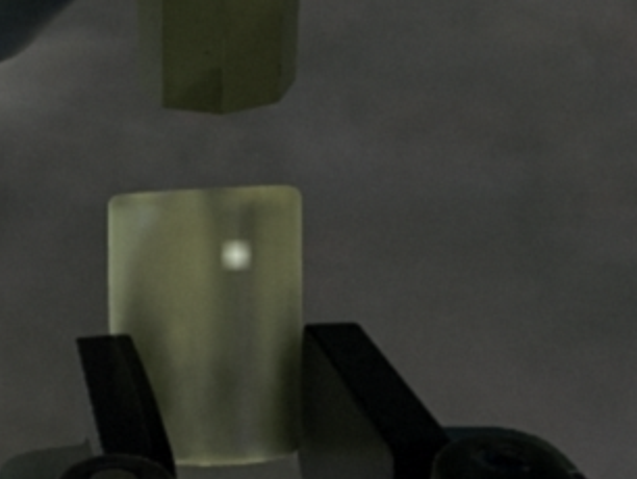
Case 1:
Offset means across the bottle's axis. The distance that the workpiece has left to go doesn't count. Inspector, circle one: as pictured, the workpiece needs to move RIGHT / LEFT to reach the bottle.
Right
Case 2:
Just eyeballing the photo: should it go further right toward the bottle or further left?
It should go further right.
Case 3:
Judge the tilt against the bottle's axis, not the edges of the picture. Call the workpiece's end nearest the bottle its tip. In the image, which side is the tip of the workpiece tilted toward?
Left
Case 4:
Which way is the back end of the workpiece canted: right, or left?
It's canted right.
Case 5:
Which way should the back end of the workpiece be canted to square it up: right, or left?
It should be canted left.
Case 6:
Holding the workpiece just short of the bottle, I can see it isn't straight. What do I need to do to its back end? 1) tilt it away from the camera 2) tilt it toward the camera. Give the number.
1
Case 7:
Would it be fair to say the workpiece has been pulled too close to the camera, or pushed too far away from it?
pulled
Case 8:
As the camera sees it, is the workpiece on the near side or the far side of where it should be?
the near side
